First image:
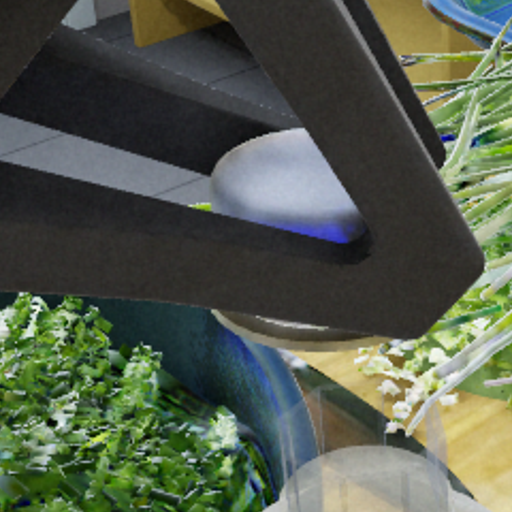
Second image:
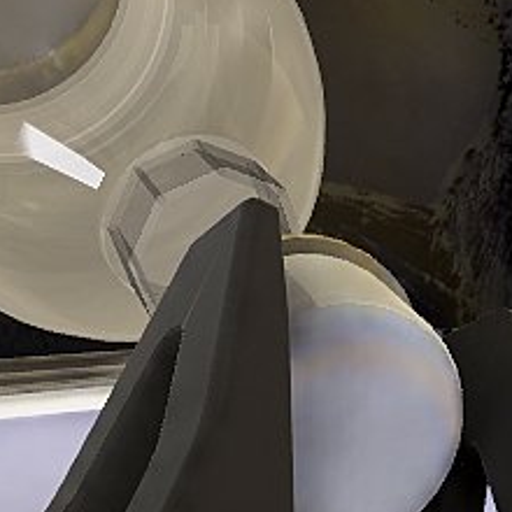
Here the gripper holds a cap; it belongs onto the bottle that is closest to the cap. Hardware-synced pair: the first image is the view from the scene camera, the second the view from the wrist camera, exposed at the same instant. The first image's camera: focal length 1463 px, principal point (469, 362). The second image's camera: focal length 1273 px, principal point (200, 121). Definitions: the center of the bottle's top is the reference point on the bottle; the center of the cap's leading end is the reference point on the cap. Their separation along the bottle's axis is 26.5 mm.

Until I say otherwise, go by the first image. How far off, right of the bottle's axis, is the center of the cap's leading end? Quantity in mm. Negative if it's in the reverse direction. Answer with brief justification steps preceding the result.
Leading end at (329, 289), bottle at (361, 428)
Gap along the axis ≈ 26.5 mm
Pushed straight on, it lands at (340, 440)
Its miss has a component of 21.8 px left
Scale that way ≈ 6.78 px/mm
Offset = 21.8 / 6.78 = 3.2 mm
Answer: -3.2
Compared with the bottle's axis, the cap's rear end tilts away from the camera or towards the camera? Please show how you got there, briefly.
Leading end at (329, 289)
10 mm back along its center line: (326, 223)
If it were straight, that would be at (325, 226)
The difference has a component of 2.4 px away from the camera
At about 3.82 px/mm, that's 2.4 / 3.82 = 0.6 mm
Its rear end leans asin(0.6 / 10) = 3° that way, so its leading end points towards the camera
Answer: away
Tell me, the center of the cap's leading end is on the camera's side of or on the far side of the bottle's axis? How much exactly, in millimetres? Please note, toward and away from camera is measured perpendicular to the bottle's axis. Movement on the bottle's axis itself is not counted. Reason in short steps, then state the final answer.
The first image: leading end at (329, 289), bottle at (361, 428)
The second image: leading end at (288, 366), bottle at (220, 256)
Let g be the gap along the axis, d the offset away from the first image's camera, and s the offset to the right in the first image
s ≈ -3.2 mm
In the first image it looks 19.2 mm out along the axis: 0.78 g + 0.62 d + 0.01 s = 19.2
In the second image it looks 15.1 mm out along the axis: 0.45 g - 0.83 d - 0.35 s = 15.1
Solving: g = 26.6 mm, d = -2.4 mm
Answer: camera's side, 2.4 mm
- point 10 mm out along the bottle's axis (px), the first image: (358, 374)
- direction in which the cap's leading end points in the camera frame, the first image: [-0.01, 0.85, 0.53]
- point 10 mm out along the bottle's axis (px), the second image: (241, 283)
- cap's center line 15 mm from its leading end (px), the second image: (328, 420)
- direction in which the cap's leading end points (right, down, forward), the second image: [-0.22, -0.21, 0.95]
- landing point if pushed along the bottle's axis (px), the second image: (224, 284)
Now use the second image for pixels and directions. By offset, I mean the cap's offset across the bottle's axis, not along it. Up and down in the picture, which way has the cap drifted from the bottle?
Down
